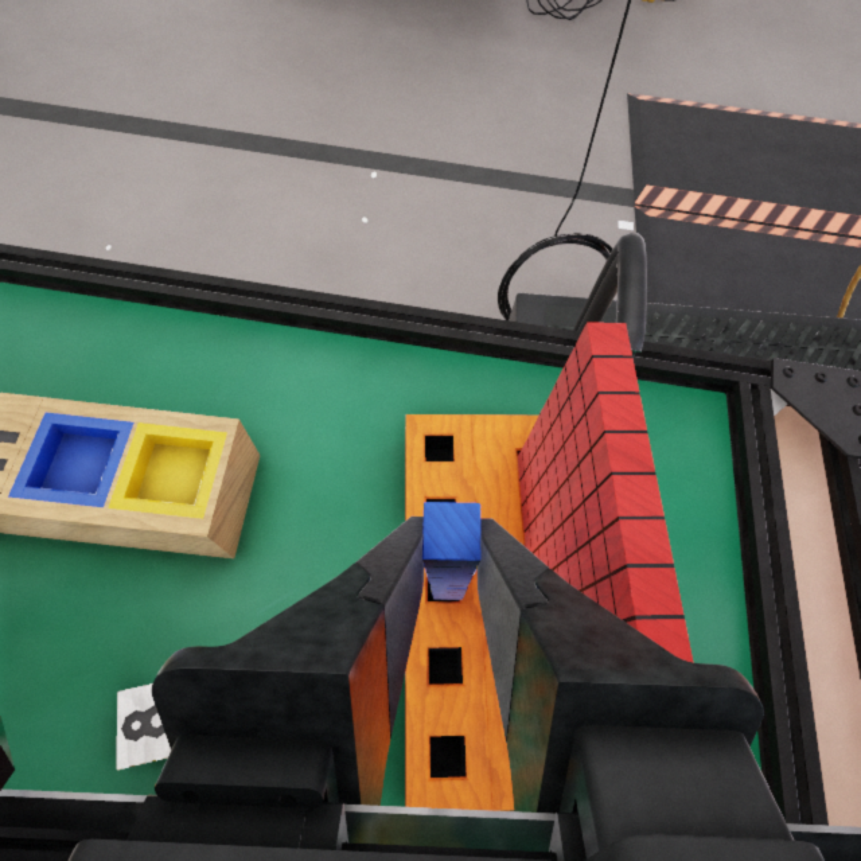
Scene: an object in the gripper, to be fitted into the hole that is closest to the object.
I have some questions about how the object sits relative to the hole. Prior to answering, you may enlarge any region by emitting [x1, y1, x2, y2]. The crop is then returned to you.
[390, 500, 530, 640]
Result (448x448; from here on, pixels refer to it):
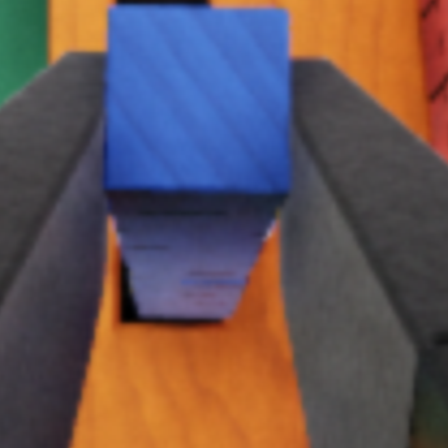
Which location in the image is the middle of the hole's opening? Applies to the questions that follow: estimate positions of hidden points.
[170, 269]
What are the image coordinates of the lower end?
[186, 268]
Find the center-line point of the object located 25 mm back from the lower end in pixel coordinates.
[187, 251]
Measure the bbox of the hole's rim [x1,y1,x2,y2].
[115, 214, 226, 326]
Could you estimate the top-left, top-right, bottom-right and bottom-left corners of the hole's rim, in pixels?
[115, 215], [222, 214], [226, 325], [116, 326]
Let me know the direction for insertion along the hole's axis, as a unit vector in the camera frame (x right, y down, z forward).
[-0.05, 0.42, 0.91]
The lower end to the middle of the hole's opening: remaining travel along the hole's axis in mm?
Unclear from nearly end-on: about 0 to 24 mm. A look from the side would help.
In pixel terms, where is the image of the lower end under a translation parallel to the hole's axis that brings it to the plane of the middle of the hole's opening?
[184, 272]
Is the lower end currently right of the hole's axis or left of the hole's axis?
Right
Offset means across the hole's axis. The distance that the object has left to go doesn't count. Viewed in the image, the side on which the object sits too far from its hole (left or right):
Right
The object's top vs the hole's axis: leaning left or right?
Left
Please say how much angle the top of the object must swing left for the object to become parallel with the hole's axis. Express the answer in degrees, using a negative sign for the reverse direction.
-4
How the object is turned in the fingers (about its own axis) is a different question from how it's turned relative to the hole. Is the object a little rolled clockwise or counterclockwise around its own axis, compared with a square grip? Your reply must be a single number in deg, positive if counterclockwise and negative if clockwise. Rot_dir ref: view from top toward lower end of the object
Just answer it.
0
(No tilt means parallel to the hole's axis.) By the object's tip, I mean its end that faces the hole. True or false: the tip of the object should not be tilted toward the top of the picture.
True
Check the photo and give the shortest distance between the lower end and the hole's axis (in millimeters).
2
